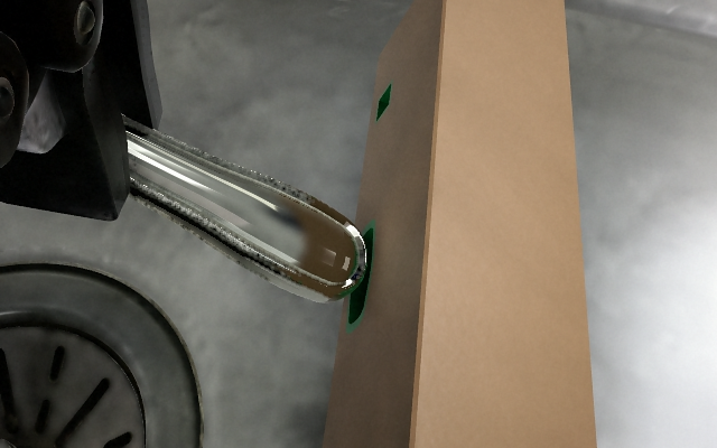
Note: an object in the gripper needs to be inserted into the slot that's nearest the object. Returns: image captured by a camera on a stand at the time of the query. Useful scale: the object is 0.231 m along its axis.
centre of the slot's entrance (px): (361, 274)
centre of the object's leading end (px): (359, 272)
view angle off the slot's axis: 73°
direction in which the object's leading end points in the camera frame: [0.80, 0.44, 0.42]
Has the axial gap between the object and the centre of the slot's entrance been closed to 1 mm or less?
yes
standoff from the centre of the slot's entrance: 0.6 mm
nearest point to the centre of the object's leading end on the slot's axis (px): (358, 273)
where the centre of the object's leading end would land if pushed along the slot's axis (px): (362, 273)
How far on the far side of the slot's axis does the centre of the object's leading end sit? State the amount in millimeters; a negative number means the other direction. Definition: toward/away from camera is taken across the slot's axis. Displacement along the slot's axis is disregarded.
-0.6
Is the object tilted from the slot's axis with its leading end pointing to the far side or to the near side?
far side
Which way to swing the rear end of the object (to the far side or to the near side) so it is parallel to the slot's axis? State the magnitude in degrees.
far side, 10°
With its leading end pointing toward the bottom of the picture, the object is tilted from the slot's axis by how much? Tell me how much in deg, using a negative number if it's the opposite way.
+9
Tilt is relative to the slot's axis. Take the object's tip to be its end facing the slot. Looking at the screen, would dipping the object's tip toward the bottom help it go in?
No
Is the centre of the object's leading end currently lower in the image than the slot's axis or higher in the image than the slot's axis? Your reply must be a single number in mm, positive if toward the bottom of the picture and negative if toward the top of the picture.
-0.3
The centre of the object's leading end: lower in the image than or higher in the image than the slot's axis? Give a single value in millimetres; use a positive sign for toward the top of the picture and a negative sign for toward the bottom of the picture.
+0.3
